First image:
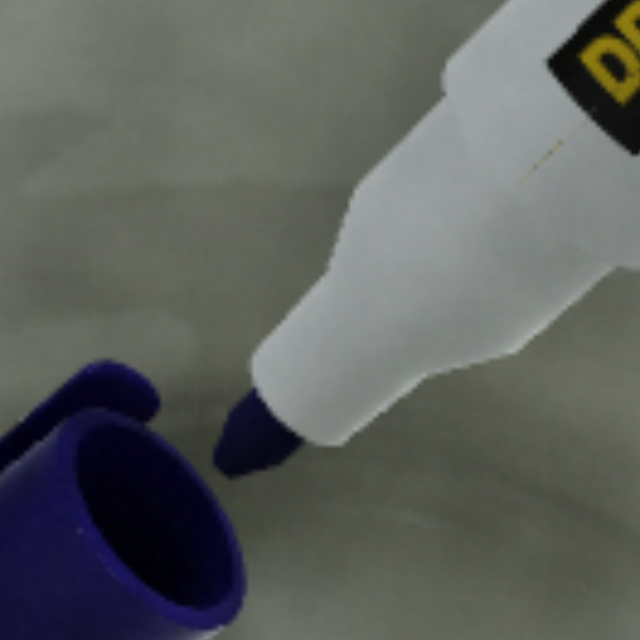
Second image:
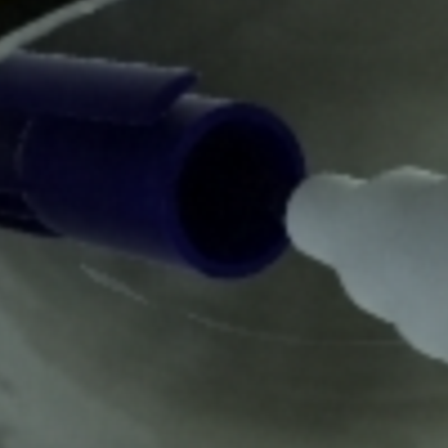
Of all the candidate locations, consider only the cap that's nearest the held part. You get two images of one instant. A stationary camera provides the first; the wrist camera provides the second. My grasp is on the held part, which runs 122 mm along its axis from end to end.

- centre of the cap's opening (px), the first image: [155, 514]
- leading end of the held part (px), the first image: [220, 469]
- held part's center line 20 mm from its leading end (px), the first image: [445, 259]
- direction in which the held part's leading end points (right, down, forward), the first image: [-0.53, 0.63, 0.57]
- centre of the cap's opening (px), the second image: [238, 191]
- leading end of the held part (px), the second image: [276, 197]
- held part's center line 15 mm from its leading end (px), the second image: [370, 232]
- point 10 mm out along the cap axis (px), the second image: [306, 205]
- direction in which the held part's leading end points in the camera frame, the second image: [-0.52, -0.17, 0.84]
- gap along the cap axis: 5.4 mm
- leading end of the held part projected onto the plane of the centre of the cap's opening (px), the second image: [240, 191]
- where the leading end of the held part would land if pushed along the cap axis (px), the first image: [158, 517]

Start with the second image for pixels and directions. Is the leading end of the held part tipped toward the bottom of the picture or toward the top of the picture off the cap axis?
up

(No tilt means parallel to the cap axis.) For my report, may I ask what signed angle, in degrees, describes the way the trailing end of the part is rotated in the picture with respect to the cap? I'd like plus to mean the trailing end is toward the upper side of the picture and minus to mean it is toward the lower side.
-5°

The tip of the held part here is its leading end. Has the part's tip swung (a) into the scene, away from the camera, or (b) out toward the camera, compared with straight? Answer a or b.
a

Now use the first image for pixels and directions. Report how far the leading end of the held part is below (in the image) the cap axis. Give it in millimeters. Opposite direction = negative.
+0.2

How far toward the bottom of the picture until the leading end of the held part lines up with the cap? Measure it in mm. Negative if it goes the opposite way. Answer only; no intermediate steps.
-0.2
